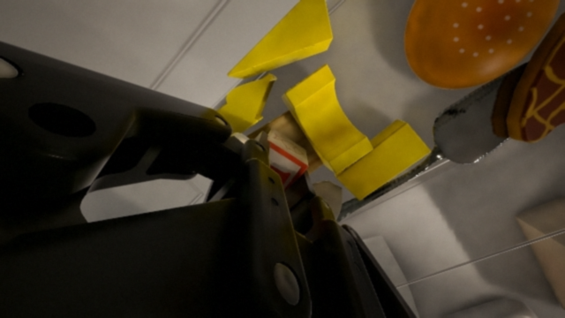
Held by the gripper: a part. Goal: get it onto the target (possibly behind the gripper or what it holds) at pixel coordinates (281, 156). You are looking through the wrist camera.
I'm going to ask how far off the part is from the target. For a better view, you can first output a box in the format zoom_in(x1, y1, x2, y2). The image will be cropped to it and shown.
zoom_in(200, 40, 390, 230)
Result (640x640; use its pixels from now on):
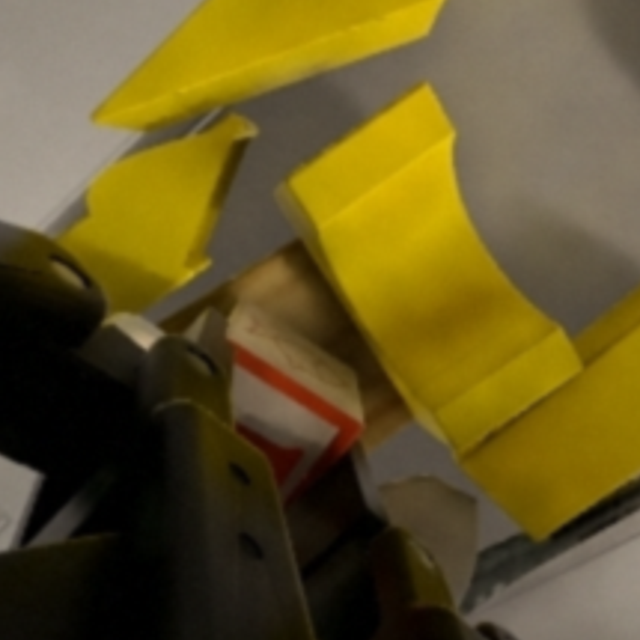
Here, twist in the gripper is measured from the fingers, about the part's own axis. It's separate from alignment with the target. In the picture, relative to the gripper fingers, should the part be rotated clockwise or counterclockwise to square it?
It should be rotated clockwise.
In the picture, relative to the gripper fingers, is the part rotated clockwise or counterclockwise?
It's rotated counterclockwise.
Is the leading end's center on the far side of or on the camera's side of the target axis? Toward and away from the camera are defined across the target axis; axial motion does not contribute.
Camera's side
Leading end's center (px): [263, 386]
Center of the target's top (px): [274, 393]
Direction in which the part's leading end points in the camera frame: [0.05, -0.36, 0.93]
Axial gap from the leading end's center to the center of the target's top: 3.0 mm
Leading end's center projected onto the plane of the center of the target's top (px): [265, 382]
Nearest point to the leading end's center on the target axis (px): [272, 398]
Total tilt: 4 deg
